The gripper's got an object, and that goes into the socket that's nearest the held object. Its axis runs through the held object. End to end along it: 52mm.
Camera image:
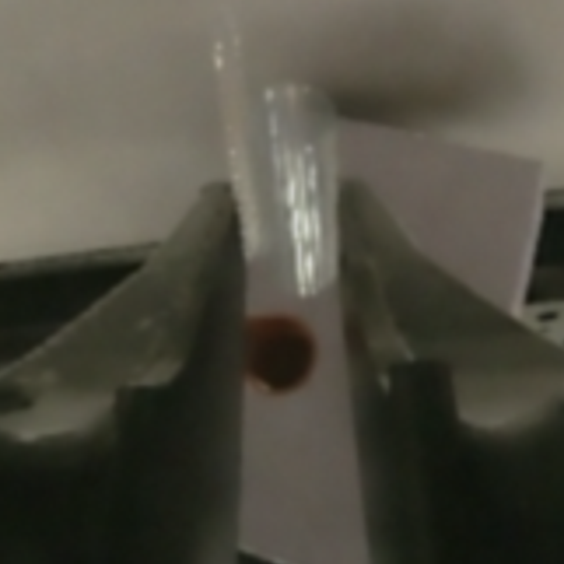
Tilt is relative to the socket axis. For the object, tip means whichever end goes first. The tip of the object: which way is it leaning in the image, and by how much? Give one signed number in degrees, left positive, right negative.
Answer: 9°

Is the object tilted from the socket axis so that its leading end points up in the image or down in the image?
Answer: down

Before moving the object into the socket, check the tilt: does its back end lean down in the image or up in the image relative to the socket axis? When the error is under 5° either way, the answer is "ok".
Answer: up

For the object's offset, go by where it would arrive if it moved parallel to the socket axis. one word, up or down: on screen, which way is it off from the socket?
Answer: up
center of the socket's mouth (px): (269, 350)
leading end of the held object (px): (292, 260)
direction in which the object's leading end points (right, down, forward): [0.05, 0.68, 0.73]
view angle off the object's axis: 32°
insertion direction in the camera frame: [0.22, 0.45, 0.87]
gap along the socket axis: 31.7 mm
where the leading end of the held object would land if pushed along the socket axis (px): (329, 304)
